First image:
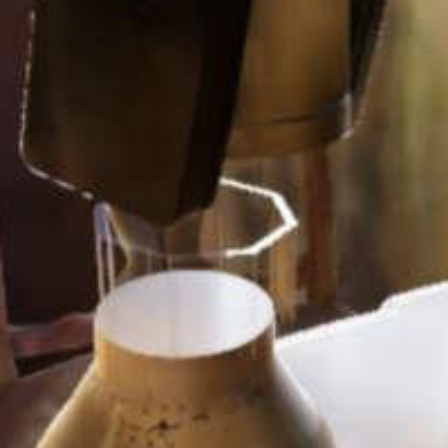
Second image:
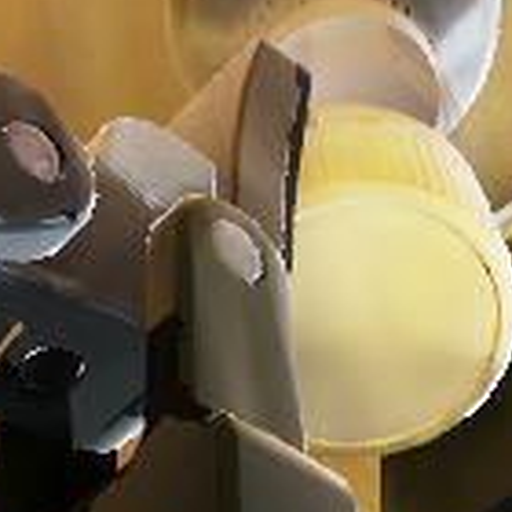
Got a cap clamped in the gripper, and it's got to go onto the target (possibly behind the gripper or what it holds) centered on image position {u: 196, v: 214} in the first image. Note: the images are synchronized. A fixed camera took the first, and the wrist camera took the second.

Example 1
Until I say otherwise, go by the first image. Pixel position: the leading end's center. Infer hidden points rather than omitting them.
(223, 117)

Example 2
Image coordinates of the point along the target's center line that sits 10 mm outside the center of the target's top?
(195, 147)

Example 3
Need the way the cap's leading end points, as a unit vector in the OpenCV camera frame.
[-0.09, 0.91, 0.40]

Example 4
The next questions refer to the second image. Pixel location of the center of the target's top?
(354, 161)

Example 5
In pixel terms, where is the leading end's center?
(338, 241)

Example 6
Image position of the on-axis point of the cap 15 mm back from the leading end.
(351, 306)

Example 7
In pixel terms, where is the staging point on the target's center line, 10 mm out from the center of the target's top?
(360, 195)

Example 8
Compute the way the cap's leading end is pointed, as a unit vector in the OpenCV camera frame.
[0.03, -0.38, 0.93]

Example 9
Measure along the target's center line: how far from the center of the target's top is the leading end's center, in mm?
15.2 mm

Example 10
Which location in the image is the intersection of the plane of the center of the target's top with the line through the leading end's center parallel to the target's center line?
(330, 185)

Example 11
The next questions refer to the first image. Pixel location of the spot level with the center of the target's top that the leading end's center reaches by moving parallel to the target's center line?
(223, 221)

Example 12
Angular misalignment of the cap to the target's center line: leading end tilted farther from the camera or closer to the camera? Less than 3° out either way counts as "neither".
neither

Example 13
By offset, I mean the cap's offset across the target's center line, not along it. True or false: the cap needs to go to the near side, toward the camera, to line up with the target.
False

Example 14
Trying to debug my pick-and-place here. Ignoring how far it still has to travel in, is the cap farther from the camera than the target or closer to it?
Closer
